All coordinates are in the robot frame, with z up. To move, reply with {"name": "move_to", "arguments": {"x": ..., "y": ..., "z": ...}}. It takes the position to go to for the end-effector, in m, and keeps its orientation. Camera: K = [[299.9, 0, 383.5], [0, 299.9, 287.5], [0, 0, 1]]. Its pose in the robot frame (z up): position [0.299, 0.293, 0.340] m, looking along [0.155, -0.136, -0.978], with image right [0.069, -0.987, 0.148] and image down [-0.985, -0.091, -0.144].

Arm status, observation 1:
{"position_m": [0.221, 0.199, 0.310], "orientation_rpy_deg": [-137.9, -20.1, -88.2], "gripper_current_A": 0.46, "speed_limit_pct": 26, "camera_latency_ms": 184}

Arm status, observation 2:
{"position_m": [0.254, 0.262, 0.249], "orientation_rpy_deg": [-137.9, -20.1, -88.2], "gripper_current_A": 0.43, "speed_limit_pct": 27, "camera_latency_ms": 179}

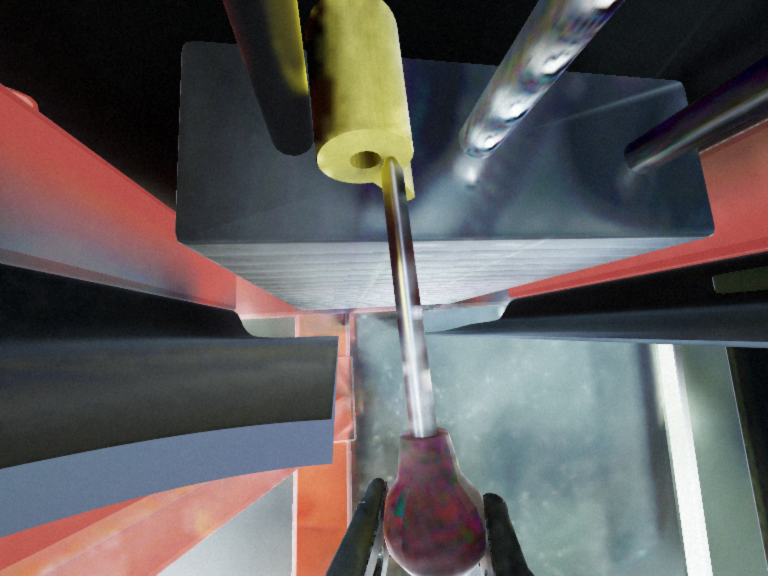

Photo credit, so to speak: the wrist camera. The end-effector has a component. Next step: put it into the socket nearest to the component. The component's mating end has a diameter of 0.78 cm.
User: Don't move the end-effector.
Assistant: {"name": "move_to", "arguments": {"x": 0.254, "y": 0.262, "z": 0.249}}
